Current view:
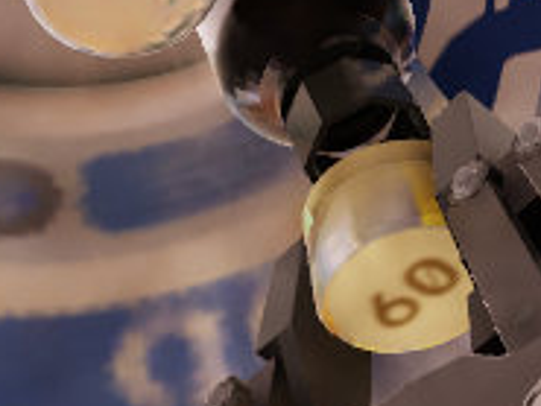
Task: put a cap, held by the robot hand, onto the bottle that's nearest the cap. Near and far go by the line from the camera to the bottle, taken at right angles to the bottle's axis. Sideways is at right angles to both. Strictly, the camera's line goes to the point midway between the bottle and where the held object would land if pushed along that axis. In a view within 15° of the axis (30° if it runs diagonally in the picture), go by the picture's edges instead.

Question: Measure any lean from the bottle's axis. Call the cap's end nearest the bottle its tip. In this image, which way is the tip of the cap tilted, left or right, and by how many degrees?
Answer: Right, 12 degrees
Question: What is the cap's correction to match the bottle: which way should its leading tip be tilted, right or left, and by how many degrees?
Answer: Left, 12 degrees
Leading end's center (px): (395, 206)
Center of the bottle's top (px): (371, 155)
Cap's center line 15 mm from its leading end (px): (411, 284)
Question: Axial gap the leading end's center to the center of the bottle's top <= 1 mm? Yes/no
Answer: No
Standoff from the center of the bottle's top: 14 mm
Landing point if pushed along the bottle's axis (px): (367, 156)
